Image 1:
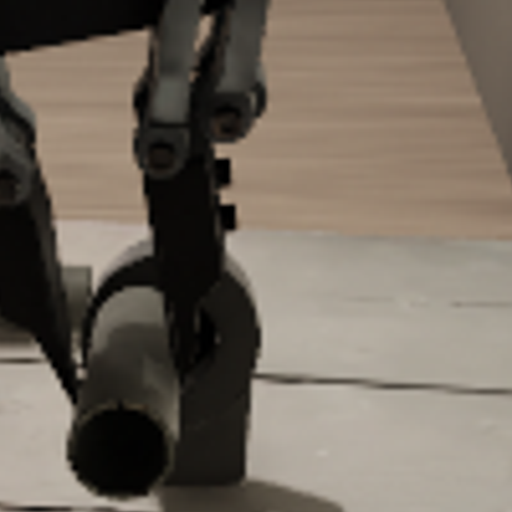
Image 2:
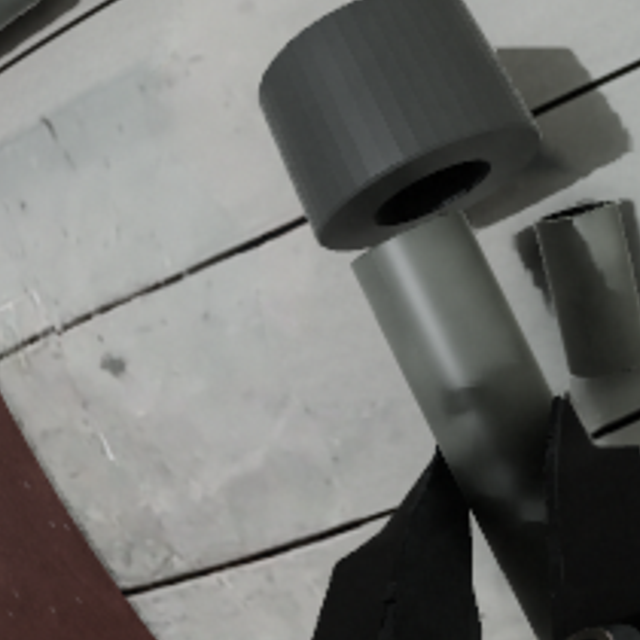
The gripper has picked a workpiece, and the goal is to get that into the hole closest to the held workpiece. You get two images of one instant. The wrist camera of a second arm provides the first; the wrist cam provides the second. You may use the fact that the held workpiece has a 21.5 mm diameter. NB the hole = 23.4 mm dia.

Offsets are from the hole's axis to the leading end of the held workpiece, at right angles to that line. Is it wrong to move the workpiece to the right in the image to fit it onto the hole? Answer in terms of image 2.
No

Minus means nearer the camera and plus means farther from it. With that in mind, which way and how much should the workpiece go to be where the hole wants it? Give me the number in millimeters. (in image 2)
+3.6 mm

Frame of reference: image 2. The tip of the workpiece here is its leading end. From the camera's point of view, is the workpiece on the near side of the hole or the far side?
The near side.

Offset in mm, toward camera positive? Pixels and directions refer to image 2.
3.6 mm

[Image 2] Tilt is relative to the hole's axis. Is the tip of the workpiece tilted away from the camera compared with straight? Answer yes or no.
no
